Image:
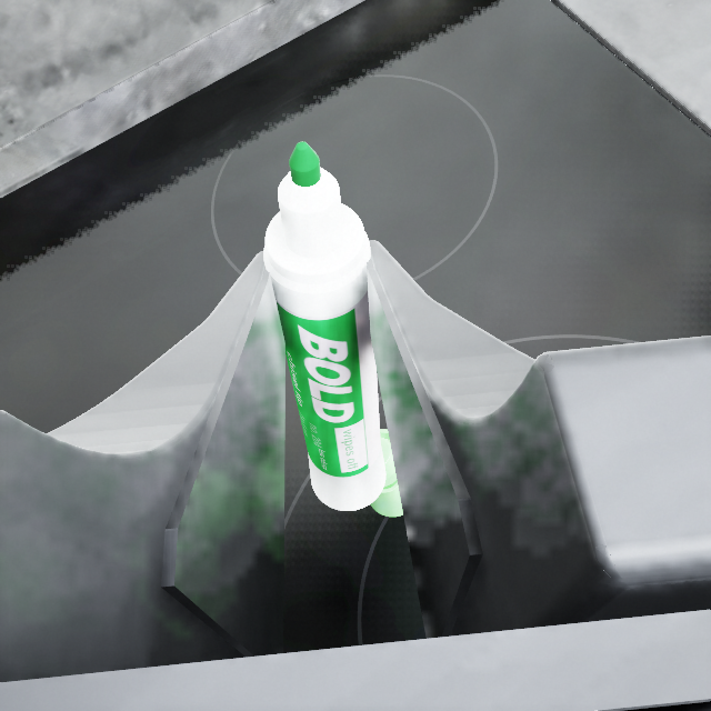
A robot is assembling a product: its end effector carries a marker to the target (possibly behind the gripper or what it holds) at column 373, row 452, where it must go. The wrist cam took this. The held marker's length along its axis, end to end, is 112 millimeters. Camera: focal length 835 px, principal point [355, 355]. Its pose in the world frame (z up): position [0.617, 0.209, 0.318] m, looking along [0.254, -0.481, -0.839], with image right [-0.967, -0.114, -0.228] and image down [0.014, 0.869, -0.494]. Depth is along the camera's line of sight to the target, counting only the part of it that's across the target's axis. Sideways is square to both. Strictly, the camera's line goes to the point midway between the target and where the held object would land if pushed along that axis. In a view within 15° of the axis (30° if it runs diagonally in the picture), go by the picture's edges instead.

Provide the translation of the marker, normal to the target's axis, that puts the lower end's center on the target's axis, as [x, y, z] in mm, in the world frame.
[-5.0, -8.1, 0.0]
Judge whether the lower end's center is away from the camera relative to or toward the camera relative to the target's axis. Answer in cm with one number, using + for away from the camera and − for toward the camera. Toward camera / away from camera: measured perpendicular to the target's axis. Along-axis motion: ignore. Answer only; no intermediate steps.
-0.40
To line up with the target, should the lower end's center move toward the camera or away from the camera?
away
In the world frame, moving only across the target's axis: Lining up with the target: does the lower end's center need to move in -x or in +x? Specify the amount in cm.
-x, 0.50 cm
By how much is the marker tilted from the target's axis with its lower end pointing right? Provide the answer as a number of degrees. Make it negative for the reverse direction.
-9.9
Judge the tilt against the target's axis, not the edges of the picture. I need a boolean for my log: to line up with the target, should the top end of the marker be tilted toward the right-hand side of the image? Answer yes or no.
no
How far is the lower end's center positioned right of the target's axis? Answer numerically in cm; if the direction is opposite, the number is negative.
-0.87
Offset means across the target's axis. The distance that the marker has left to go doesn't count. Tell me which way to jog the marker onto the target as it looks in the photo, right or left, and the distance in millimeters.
Right, 8.7 millimeters
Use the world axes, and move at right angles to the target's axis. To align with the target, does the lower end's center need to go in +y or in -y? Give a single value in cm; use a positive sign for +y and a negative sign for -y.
-0.81
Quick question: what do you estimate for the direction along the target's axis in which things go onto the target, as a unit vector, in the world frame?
[0.00, 0.00, -1.00]
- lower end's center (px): [348, 476]
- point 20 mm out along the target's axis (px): [356, 418]
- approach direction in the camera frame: [0.23, 0.49, 0.84]
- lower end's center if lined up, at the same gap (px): [370, 446]
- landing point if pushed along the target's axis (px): [351, 481]
